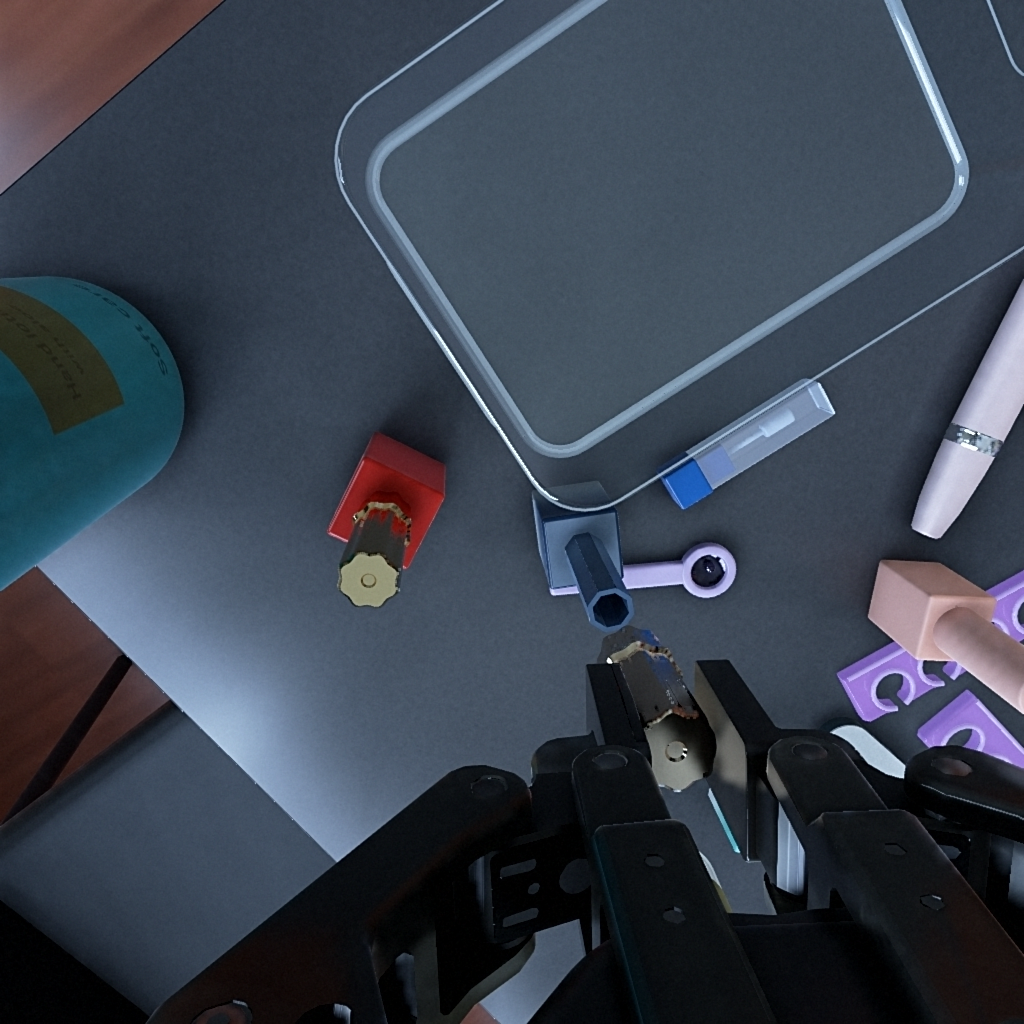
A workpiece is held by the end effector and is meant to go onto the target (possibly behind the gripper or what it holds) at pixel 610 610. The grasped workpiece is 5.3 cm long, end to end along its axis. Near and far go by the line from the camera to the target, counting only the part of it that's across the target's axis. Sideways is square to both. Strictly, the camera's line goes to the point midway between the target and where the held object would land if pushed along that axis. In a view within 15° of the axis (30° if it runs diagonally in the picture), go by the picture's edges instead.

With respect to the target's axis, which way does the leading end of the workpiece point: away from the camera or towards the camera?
away
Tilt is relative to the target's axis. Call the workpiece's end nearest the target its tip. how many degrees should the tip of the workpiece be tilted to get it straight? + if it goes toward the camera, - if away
+9°
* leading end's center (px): (630, 658)
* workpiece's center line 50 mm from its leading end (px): (672, 744)
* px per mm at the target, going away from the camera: 3.3
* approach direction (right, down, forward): [-0.07, -0.29, 0.95]
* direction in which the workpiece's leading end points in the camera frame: [-0.01, -0.15, 0.99]
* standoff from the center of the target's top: 29 mm
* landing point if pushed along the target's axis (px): (609, 610)
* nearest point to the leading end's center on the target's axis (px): (632, 658)
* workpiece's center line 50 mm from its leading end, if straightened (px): (684, 780)
